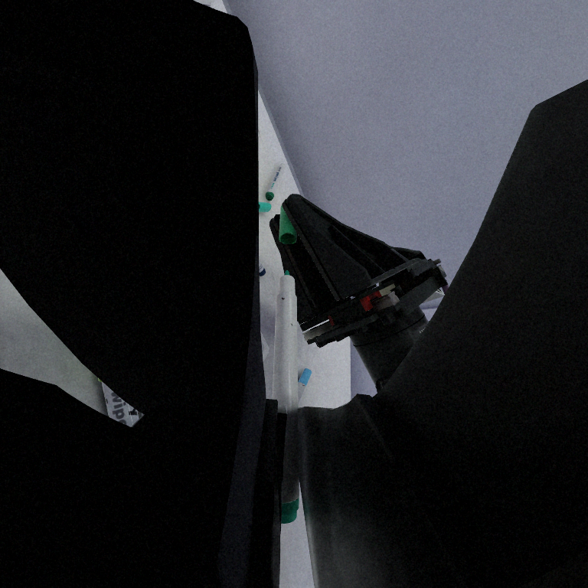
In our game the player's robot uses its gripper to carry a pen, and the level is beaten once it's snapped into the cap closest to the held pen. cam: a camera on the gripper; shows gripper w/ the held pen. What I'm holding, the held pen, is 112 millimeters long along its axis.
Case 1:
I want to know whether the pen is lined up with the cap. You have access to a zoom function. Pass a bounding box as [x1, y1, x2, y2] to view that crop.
[250, 230, 360, 340]
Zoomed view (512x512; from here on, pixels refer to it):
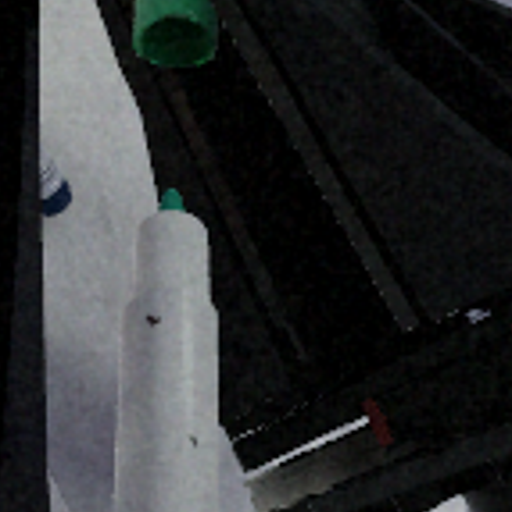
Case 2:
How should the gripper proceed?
It's lined up and straight, so guide it straight in.
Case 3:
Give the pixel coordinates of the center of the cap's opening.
(175, 42)
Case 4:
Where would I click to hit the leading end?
(172, 189)
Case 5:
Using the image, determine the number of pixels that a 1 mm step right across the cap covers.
7.0
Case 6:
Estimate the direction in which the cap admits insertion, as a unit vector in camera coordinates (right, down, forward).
[0.01, -0.88, 0.48]
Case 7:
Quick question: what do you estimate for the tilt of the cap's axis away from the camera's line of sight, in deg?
47°
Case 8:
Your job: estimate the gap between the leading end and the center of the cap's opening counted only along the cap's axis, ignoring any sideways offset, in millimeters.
25.7 mm
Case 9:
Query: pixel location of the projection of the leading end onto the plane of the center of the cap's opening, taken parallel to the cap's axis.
(175, 43)
